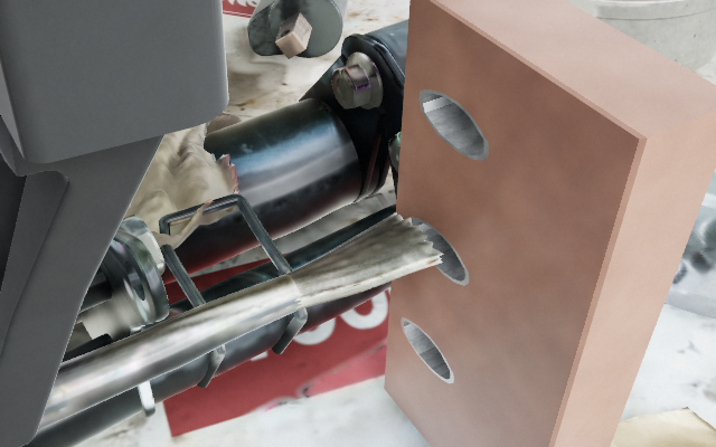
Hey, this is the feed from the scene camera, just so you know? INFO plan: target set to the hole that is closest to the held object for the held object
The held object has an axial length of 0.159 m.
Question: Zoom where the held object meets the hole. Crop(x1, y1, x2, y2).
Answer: crop(180, 97, 530, 447)
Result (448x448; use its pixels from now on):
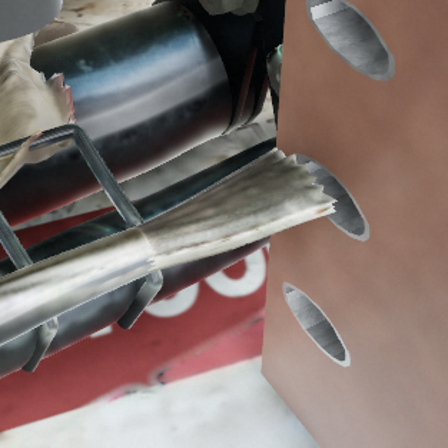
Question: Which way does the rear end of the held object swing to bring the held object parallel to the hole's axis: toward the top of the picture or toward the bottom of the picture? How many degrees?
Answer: 0°
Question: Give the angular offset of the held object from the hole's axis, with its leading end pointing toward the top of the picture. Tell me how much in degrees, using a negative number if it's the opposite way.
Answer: 0
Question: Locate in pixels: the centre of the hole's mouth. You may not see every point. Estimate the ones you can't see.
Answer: (329, 195)
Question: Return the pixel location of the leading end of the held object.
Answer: (308, 178)
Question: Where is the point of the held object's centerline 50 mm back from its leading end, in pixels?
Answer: (23, 296)
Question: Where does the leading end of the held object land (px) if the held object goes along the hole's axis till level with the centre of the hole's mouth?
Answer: (318, 174)
